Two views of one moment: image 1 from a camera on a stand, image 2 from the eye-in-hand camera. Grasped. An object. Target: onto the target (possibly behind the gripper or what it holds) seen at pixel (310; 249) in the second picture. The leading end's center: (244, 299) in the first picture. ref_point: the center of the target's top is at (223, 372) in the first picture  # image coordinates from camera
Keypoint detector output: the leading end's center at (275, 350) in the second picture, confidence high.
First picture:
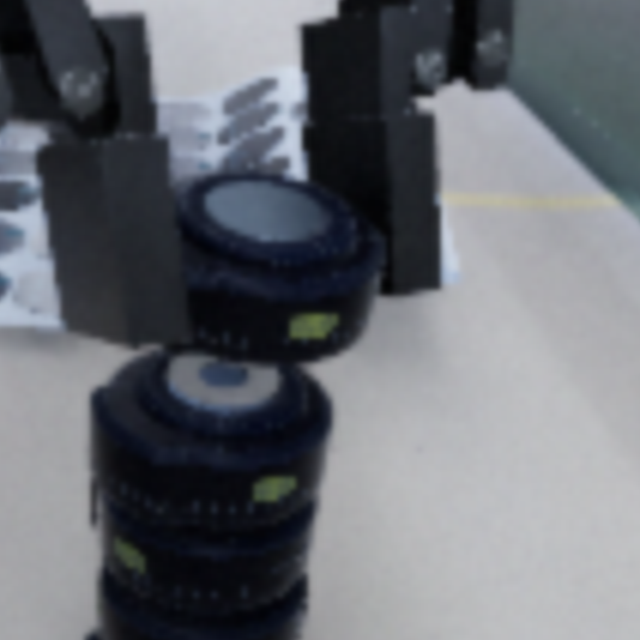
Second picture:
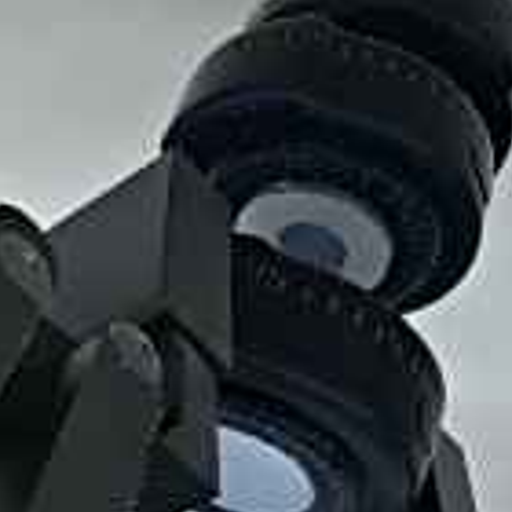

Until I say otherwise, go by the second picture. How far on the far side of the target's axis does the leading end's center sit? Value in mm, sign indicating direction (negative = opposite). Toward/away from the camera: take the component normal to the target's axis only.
1.6
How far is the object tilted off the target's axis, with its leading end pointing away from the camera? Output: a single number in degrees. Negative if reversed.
-4
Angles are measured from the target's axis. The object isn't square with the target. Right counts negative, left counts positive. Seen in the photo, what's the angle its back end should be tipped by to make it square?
-4°
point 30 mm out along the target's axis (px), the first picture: (247, 142)
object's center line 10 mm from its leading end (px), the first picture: (256, 226)
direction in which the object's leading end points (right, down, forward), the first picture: [-0.17, 0.81, 0.56]
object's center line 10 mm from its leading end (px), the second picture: (234, 444)
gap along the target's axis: 10.7 mm
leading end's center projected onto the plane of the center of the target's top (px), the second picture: (304, 260)
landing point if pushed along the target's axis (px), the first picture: (235, 376)
